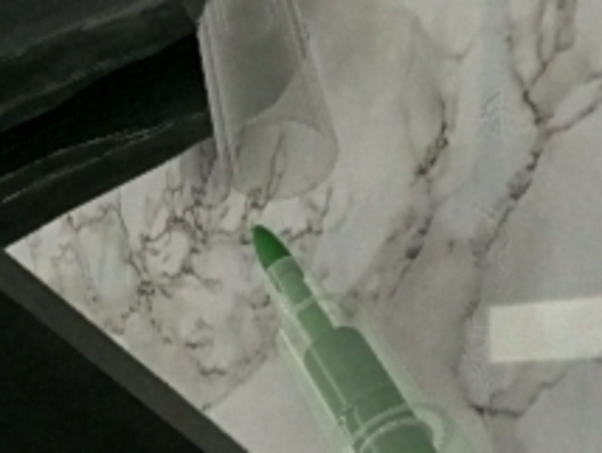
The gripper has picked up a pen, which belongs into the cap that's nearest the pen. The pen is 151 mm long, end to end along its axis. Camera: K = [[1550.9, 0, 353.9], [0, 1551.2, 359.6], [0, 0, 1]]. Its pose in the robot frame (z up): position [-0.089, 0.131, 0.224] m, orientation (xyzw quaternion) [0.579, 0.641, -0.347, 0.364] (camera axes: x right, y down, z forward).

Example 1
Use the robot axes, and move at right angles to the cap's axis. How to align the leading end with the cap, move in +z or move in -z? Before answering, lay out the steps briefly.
Move right ≈ 3.3 mm, along [-0.28, 0.43, -0.86]
Move away from the camera ≈ 0.8 mm, along [0.64, -0.58, -0.50]
z: 3.3 × -0.86 + 0.8 × -0.5 = -3.2 mm
Answer: -z

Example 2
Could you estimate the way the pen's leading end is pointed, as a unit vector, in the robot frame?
[-0.58, -0.81, 0.07]

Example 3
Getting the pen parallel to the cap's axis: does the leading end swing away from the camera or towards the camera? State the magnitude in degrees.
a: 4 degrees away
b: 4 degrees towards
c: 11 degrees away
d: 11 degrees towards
b

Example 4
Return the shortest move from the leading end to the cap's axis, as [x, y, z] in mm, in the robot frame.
[-0.4, 1.0, -3.3]

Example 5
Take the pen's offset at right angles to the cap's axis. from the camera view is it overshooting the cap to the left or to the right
to the left

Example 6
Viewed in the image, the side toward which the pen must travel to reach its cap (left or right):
Right

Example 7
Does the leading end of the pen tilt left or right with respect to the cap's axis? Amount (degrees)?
left, 14 degrees
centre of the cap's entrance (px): [280, 159]
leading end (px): [255, 226]
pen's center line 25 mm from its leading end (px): [383, 431]
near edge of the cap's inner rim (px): [272, 123]

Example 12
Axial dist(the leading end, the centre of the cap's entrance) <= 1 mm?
no
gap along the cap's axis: 8.0 mm
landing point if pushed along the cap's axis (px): [241, 160]
